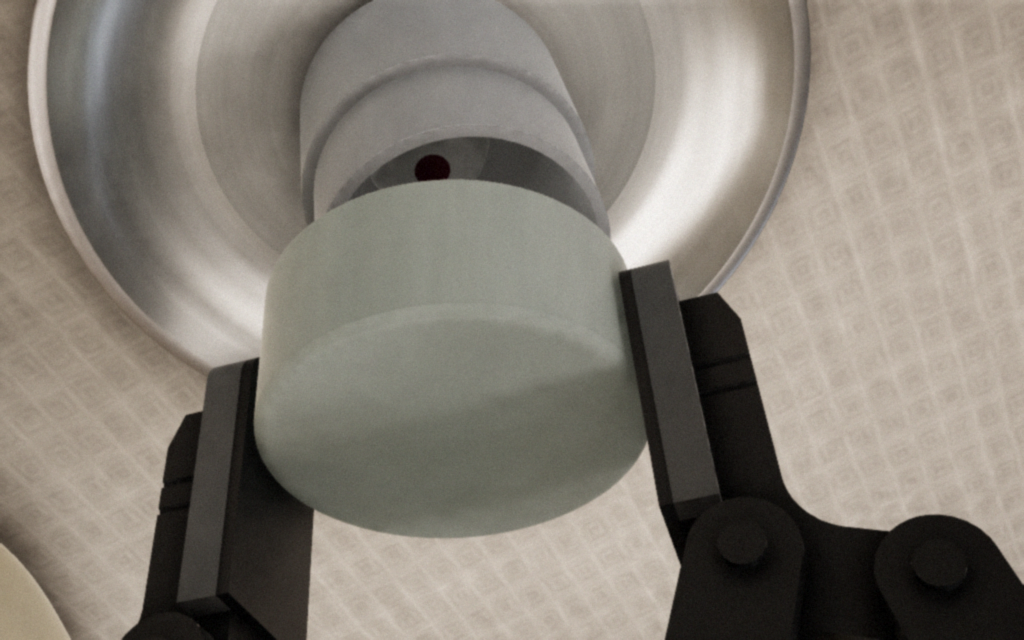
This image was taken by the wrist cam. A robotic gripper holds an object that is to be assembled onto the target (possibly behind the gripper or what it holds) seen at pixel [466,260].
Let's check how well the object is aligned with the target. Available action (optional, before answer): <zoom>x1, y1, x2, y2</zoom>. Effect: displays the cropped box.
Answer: <zoom>80, 80, 630, 630</zoom>
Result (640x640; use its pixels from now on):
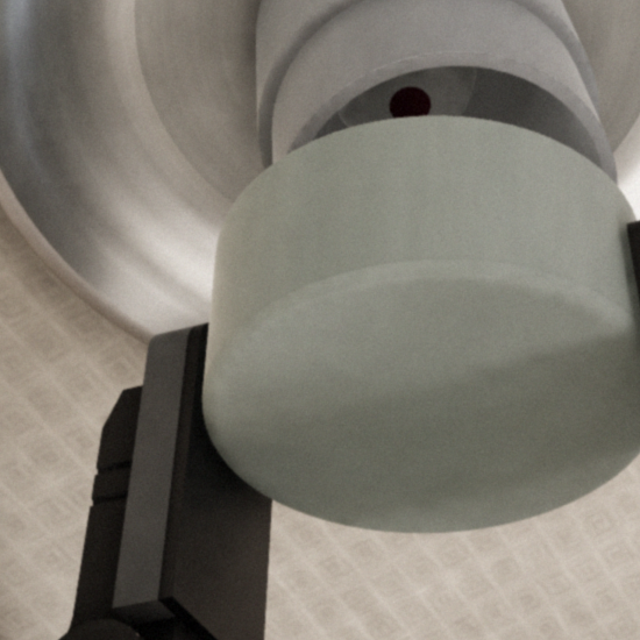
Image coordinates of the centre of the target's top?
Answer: (449, 209)
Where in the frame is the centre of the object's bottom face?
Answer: (431, 270)
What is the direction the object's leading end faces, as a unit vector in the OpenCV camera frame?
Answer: [-0.07, -0.76, 0.64]
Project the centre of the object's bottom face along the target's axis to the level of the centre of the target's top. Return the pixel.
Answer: (419, 210)
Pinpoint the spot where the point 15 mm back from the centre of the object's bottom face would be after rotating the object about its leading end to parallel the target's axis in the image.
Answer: (446, 345)
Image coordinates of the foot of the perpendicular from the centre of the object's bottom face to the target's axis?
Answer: (463, 268)
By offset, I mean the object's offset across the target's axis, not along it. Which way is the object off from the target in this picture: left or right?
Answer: left
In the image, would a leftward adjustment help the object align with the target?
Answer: No
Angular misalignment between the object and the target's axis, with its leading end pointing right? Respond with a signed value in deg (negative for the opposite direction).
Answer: 7
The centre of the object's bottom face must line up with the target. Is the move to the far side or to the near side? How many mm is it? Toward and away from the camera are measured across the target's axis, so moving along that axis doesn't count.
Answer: 1 mm to the far side
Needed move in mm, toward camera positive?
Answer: -1 mm
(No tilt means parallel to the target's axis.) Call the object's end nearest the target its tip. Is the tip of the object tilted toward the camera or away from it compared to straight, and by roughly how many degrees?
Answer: Toward the camera, 14°
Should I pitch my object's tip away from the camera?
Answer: Yes.
